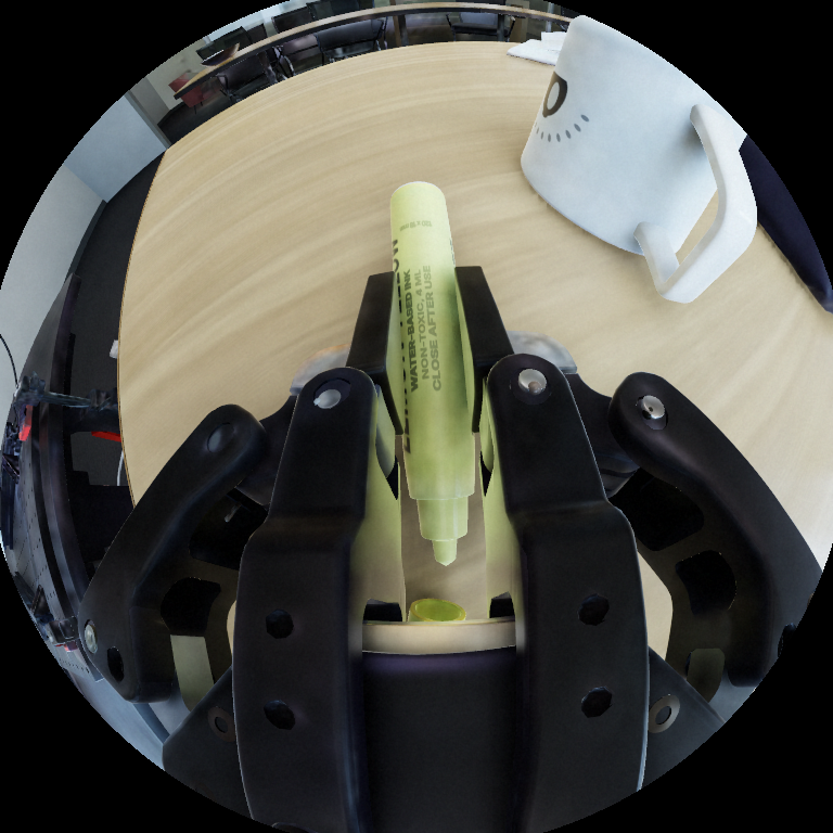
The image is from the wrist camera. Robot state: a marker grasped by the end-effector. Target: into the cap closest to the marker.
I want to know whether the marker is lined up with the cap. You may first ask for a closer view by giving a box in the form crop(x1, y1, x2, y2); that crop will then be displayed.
crop(350, 460, 600, 710)
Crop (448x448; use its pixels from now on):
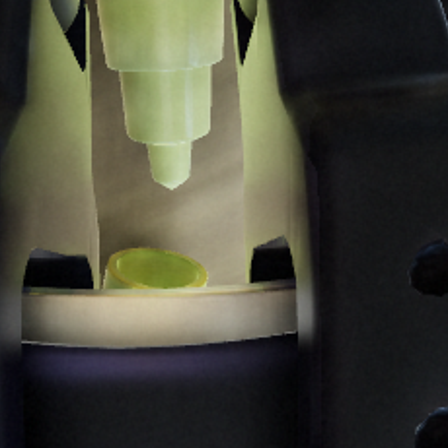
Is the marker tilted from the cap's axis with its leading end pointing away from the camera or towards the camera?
away
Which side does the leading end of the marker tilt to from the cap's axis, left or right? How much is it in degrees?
right, 12°
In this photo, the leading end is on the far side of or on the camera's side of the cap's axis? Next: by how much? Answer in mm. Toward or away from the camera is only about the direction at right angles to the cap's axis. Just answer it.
camera's side, 3.3 mm
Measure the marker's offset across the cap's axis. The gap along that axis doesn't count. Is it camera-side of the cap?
Yes.
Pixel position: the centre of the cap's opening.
[158, 268]
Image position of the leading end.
[171, 189]
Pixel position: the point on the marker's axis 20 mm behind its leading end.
[164, 55]
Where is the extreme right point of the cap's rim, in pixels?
[199, 274]
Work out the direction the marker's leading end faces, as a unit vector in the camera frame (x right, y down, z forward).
[0.07, 0.99, -0.11]
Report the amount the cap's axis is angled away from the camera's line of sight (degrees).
63°
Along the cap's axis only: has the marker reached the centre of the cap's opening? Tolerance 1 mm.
no
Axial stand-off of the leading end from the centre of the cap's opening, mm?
15.0 mm
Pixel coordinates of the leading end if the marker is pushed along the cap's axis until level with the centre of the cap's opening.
[155, 277]
